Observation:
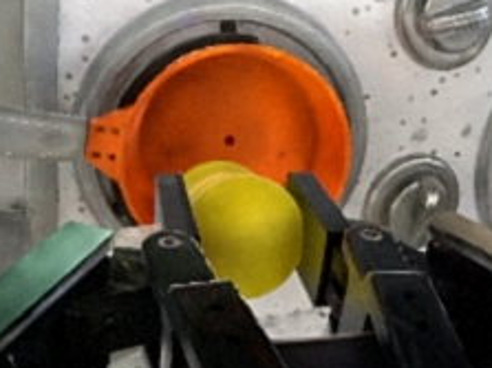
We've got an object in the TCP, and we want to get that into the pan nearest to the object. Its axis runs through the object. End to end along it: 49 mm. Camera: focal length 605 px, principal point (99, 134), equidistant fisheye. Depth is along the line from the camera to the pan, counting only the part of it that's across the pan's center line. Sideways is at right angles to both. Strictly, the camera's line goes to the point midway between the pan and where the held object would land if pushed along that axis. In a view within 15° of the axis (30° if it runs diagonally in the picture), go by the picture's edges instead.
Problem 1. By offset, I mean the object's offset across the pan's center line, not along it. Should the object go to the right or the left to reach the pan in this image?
The right
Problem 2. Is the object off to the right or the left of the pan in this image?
The left
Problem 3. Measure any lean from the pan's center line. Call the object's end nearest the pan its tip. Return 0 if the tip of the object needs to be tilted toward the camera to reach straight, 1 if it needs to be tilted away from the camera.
0
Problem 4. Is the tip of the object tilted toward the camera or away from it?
away
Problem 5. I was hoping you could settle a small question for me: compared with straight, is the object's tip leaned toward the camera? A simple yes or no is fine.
No
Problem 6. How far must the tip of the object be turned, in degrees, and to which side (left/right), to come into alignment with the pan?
8 degrees, right
